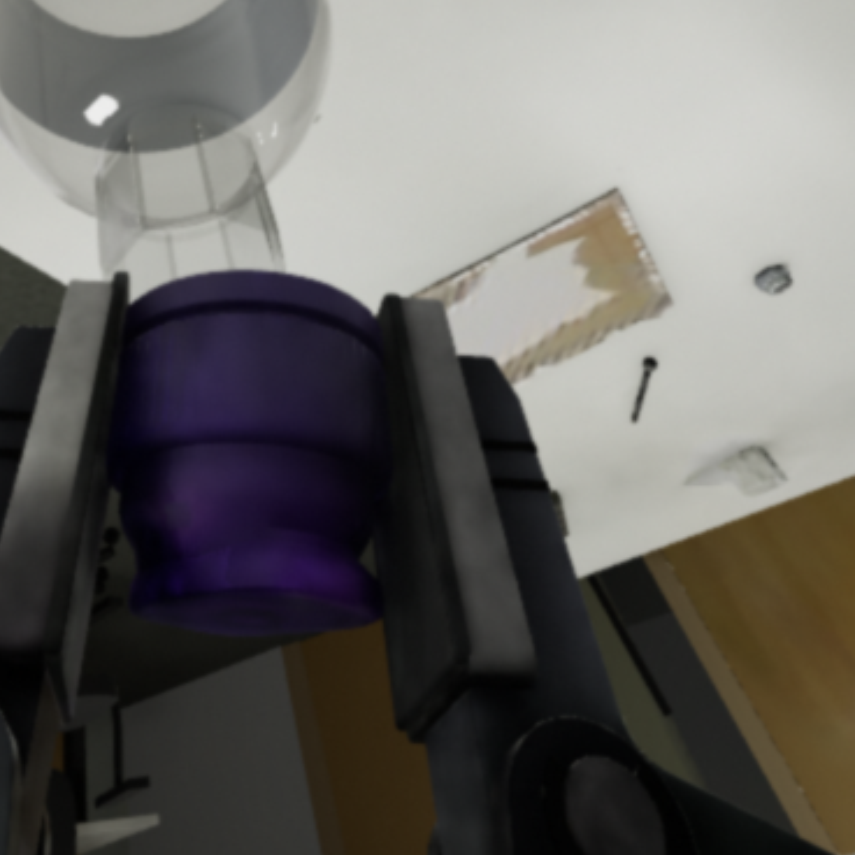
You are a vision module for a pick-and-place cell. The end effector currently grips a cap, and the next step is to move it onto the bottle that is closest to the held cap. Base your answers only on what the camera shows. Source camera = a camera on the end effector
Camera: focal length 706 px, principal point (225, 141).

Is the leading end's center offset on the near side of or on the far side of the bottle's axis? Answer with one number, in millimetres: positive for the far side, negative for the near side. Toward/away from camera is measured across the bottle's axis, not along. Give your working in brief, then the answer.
Leading end at (249, 339), bottle at (198, 273)
Gap along the axis ≈ 15.1 mm
Pushed straight on, it lands at (228, 245)
Its miss has a component of 20.8 px to the near side
Scale that way ≈ 4.51 px/mm
Offset = 20.8 / 4.51 = 4.6 mm
So: -4.6
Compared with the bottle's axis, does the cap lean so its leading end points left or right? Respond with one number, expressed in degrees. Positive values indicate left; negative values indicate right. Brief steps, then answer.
Leading end at (249, 339)
20 mm back along its center line: (247, 519)
If it were straight, that would be at (289, 510)
The difference has a component of 42.9 px left
At about 9.82 px/mm, that's 42.9 / 9.82 = 4.4 mm
Its rear end leans asin(4.4 / 20) = 13° that way, so its leading end points right
So: -13
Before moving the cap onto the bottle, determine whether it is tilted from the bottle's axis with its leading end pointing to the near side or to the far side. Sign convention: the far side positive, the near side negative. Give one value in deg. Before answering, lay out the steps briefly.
If it were straight, the cap would be seen about 58° from end-on
It's seen about 63° from end-on
Its rear end leans 63 - 58 = 5° to the far side, so its leading end points to the near side
So: -5
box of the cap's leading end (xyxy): [119, 266, 381, 395]
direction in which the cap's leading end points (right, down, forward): [0.04, -0.73, 0.68]
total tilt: 13°
